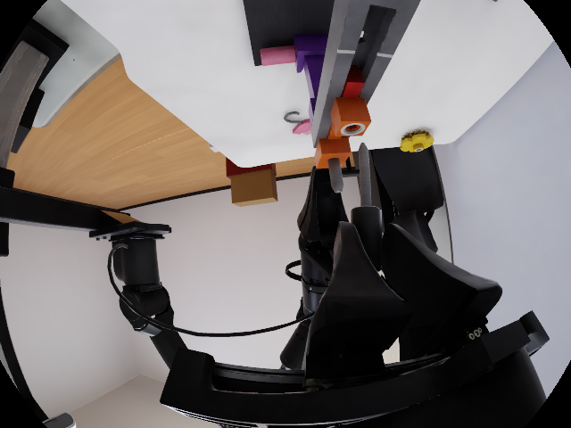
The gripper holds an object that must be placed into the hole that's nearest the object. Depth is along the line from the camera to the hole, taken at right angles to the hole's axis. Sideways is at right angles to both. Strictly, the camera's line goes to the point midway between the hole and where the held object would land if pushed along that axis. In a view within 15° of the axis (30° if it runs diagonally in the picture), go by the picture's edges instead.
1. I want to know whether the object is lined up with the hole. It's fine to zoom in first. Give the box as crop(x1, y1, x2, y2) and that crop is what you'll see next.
crop(310, 100, 410, 200)
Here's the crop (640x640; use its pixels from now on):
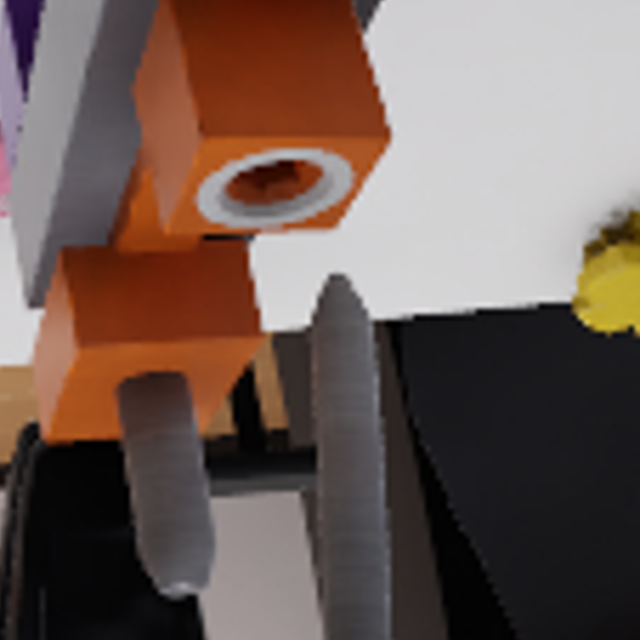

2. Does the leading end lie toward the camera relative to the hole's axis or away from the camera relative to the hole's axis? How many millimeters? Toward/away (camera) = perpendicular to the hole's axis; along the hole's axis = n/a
Away, 6.3 mm

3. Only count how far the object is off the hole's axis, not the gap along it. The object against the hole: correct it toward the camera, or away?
toward the camera

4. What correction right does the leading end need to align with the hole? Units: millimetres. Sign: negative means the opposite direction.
-3.8

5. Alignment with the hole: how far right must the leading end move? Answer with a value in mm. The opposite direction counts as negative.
-3.8

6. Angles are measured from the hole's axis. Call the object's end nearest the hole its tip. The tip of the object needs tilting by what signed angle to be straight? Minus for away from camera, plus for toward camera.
+4.6°

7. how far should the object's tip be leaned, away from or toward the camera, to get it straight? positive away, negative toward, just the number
-4.6°
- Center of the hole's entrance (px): (275, 189)
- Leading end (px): (337, 275)
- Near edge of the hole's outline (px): (268, 164)
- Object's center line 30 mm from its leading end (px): (355, 583)
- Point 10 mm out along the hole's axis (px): (297, 286)
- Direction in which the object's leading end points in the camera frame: [0.05, -0.99, 0.16]
